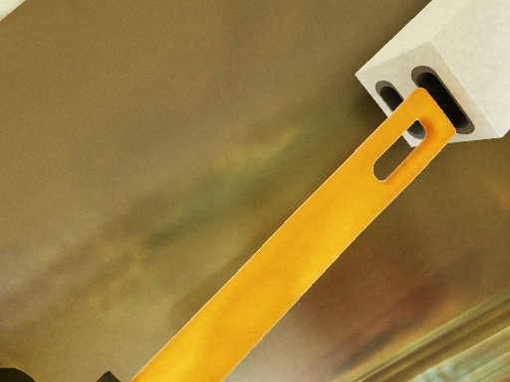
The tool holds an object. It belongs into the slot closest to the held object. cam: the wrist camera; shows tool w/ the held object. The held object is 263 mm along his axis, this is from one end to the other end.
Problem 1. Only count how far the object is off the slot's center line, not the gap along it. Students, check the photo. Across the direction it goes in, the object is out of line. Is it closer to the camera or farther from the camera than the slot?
Closer
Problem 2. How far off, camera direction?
3 mm too close to the camera.
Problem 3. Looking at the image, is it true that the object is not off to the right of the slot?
No
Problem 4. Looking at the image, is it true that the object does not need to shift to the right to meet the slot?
Yes
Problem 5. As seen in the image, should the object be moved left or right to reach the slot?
Left
